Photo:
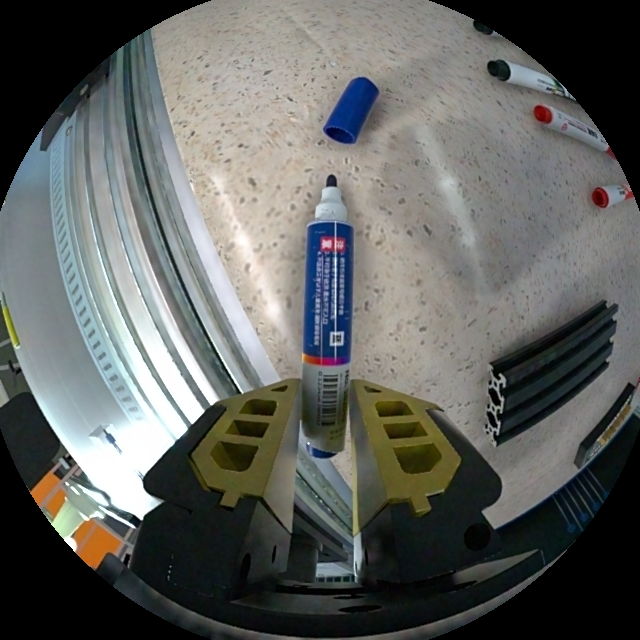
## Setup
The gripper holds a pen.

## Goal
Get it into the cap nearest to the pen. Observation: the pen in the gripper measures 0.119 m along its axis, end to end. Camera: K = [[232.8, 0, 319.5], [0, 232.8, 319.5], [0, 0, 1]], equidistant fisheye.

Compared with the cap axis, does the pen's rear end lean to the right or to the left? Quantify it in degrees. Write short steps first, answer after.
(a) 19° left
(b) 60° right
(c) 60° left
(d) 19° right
Leading end at (331, 174)
50 mm back along its center line: (328, 293)
If it were straight, that would be at (286, 282)
The difference has a component of 39.7 px to the right
At about 2.48 px/mm, that's 39.7 / 2.48 = 16.0 mm
Its rear end leans asin(16.0 / 50) = 19° that way, so its leading end points to the left
Answer: d
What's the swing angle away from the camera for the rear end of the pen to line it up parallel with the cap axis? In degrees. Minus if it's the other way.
+15
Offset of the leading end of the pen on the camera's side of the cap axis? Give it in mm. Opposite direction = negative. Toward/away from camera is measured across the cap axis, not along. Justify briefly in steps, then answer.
Leading end at (331, 174), cap at (339, 135)
Gap along the axis ≈ 19.6 mm
Pushed straight in, it lands at (348, 138)
Its miss has a component of 0.9 px nearer to the camera
Scale that way ≈ 0.98 px/mm
Offset = 0.9 / 0.98 = 0.9 mm
Answer: +0.9
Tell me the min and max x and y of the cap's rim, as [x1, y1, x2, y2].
[326, 127, 353, 142]
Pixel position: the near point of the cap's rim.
(342, 129)
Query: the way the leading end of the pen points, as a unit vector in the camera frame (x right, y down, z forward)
[0.03, -0.99, -0.10]
